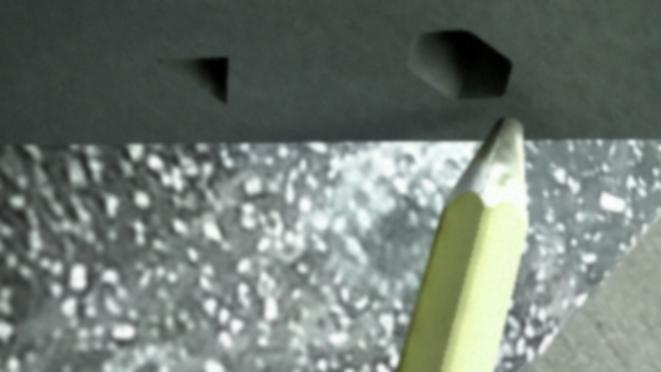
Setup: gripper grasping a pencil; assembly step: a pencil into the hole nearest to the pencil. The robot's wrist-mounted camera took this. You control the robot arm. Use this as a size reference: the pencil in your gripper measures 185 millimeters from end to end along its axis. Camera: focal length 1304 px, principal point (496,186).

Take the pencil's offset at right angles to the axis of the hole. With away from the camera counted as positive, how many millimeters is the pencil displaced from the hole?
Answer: 2.6 mm
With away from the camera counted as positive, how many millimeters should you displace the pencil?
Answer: -2.6 mm
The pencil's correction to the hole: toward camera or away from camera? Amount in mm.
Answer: Toward camera, 2.6 mm.
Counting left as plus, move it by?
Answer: 5.8 mm
